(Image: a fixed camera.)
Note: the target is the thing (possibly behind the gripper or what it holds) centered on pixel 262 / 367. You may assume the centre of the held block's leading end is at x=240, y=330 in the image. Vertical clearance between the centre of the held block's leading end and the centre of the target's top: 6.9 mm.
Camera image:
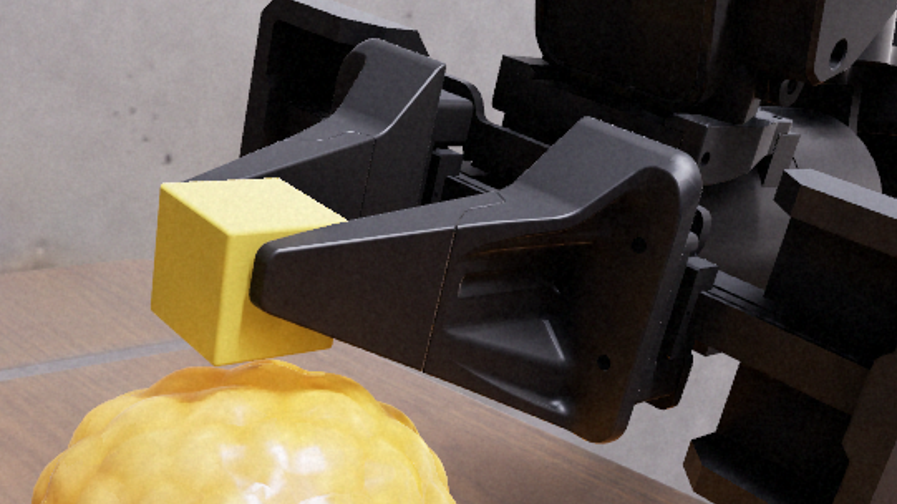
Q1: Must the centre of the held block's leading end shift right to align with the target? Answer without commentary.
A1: yes

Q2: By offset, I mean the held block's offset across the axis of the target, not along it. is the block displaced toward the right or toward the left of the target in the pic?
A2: toward the left

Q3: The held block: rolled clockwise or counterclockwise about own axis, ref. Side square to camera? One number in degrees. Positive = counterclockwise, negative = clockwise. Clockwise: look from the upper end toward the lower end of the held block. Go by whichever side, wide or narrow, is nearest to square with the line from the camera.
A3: 33

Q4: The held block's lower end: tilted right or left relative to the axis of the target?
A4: left

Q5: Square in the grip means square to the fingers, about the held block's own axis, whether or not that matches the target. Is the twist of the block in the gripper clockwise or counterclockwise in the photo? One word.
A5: clockwise

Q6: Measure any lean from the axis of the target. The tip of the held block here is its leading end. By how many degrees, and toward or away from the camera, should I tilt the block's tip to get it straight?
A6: 9 degrees, toward the camera.

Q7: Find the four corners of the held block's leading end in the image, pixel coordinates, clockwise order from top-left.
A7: x=148, y=310, x=263, y=296, x=333, y=349, x=213, y=368

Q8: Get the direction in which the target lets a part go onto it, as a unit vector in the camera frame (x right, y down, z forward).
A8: [0.00, 0.96, 0.30]

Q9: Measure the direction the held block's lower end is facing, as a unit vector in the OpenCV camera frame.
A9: [-0.17, 0.89, 0.42]

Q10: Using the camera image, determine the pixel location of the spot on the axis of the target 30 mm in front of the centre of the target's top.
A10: x=256, y=205

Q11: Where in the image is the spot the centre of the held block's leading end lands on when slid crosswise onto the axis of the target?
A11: x=261, y=331

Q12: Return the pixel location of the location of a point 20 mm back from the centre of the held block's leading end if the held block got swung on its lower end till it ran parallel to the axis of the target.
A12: x=235, y=221

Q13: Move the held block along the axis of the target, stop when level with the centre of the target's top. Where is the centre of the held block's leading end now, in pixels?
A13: x=242, y=366
